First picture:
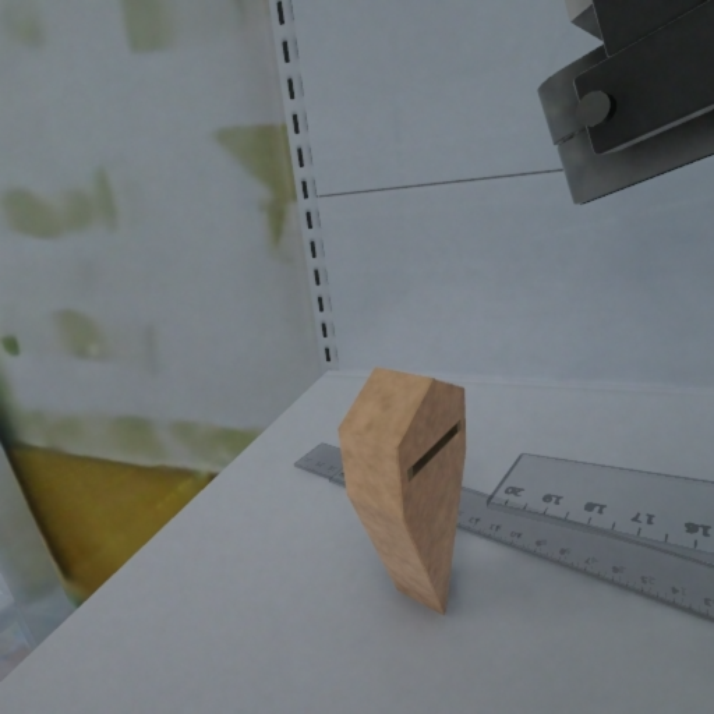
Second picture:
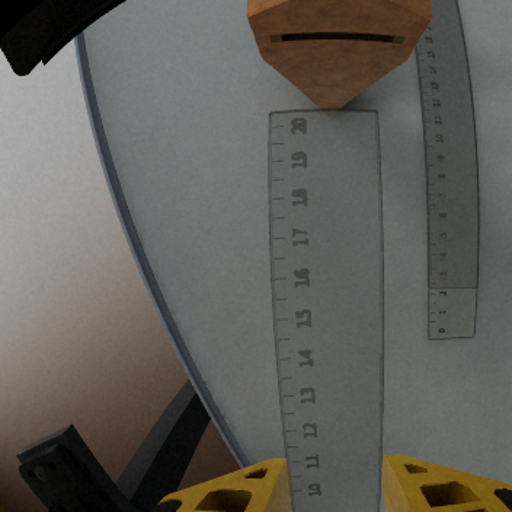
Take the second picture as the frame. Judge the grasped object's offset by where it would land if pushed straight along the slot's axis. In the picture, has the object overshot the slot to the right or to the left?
It has overshot to the left.
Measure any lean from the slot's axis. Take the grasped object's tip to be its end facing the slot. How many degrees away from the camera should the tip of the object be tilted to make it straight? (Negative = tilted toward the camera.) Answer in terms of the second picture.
-8°
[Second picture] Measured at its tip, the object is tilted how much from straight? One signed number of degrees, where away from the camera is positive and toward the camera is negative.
+8°
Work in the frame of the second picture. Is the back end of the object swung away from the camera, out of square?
No
